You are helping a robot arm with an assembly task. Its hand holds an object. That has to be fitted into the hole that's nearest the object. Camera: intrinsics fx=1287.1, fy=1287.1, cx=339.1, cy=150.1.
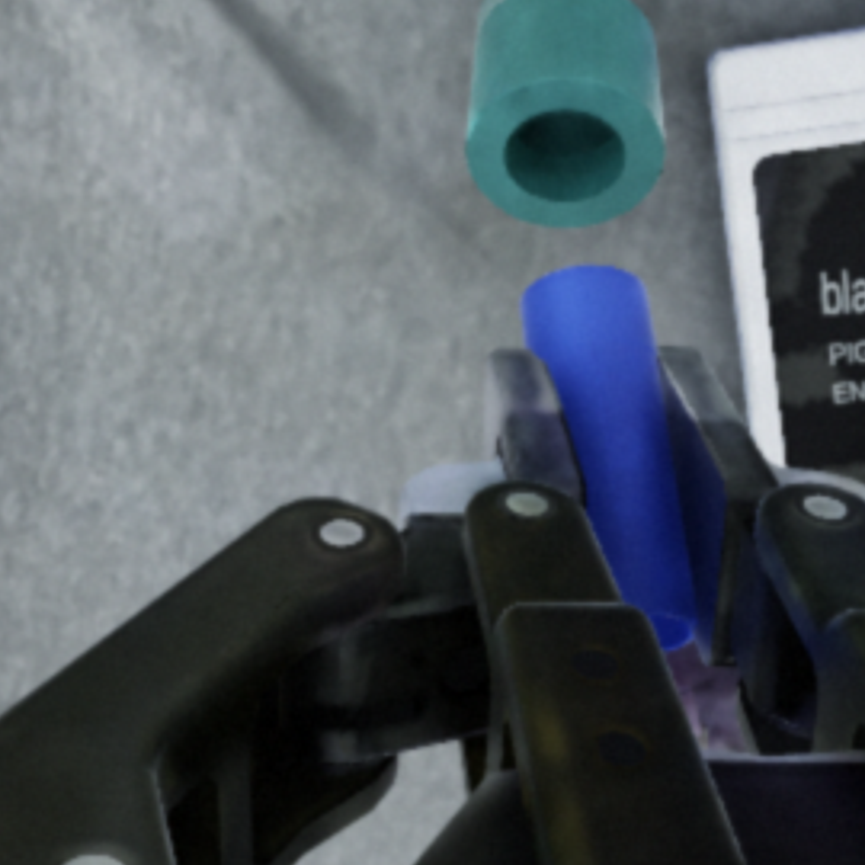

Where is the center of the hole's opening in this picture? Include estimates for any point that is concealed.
(564, 157)
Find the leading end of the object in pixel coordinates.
(582, 299)
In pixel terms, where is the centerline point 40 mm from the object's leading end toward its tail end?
(626, 592)
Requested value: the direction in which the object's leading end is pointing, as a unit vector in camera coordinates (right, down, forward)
[-0.01, -0.77, 0.63]
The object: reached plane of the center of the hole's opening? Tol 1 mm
No
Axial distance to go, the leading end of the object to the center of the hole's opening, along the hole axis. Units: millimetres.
28 mm
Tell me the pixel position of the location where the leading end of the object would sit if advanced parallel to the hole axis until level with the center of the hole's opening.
(581, 164)
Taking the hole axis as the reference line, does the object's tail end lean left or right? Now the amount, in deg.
Right, 7°
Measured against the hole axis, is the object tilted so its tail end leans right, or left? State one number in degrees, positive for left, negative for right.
-7
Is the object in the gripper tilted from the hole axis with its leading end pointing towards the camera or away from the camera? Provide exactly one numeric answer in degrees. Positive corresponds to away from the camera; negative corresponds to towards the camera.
-11
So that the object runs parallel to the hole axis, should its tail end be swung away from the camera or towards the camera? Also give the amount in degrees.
Towards, 11°
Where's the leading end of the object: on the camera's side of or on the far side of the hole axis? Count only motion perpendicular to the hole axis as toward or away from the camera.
Far side
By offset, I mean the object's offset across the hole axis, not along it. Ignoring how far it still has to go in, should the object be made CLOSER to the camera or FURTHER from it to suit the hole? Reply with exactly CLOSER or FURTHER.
CLOSER
